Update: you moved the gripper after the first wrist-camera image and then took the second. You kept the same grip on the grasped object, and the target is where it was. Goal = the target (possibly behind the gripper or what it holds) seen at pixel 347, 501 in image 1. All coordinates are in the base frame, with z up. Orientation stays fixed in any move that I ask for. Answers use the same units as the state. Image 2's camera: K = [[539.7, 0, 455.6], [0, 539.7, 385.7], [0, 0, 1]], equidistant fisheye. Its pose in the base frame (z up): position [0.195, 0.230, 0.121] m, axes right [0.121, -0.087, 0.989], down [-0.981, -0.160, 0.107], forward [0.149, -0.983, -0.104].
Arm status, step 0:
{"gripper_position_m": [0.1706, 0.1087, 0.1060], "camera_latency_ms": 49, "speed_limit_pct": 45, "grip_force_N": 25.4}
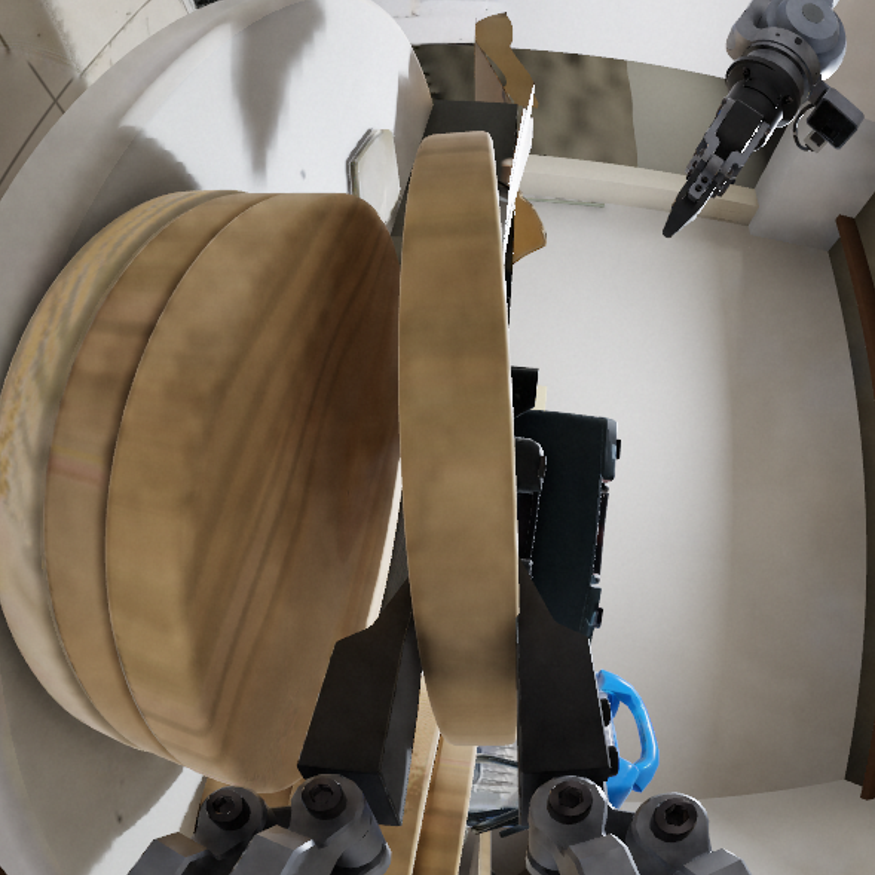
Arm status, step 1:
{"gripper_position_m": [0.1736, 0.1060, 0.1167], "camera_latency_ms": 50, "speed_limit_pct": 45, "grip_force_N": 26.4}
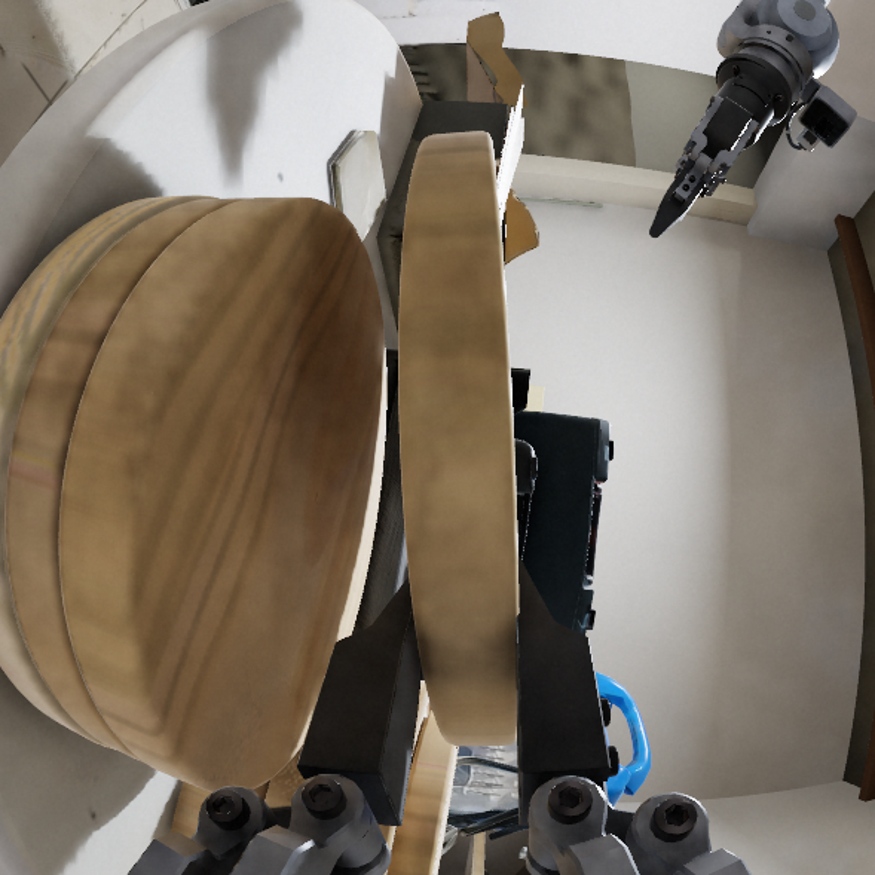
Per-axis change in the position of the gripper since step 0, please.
[0.0030, -0.0027, 0.0107]
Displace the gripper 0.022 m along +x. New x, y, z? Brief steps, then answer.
Now at [0.1736, 0.1060, 0.1167]
Move by [0.0220, 0.0000, 0.0000]
x: 0.1736 + 0.0220 = 0.1956
y: 0.1060 + 0.0000 = 0.1060
z: 0.1167 + 0.0000 = 0.1167
Final answer: [0.1956, 0.1060, 0.1167]
